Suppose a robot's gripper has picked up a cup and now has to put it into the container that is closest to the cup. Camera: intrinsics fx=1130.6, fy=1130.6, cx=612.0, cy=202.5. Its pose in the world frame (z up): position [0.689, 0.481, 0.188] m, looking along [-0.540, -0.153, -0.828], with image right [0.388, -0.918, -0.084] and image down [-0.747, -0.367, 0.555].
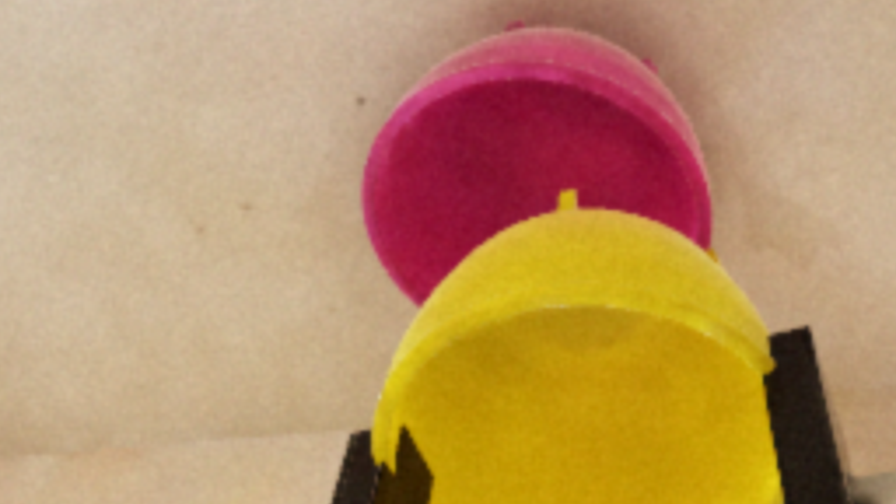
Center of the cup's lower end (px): x=590, y=301
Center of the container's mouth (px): x=534, y=223
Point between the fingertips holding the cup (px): x=594, y=407
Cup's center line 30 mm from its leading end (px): x=588, y=436
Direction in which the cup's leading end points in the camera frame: [0.00, -0.56, 0.83]
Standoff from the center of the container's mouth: 10.2 mm
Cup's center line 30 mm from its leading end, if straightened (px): x=569, y=435
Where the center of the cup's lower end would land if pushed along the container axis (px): x=596, y=264
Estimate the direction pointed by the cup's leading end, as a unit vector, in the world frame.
[-0.03, 0.08, -1.00]
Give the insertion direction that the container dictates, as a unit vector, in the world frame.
[0.00, 0.00, -1.00]
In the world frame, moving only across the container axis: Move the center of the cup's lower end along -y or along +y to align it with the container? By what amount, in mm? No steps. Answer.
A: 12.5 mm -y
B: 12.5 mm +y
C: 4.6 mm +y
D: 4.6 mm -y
B
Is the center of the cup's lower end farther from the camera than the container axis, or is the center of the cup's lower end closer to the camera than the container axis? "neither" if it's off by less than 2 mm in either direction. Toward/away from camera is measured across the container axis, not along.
Farther
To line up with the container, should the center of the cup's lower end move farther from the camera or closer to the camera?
Closer
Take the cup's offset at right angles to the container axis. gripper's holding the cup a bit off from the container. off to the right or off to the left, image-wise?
to the right
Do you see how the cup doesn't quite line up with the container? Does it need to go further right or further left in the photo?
It needs to go further left.
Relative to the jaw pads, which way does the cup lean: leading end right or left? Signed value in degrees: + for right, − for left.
0
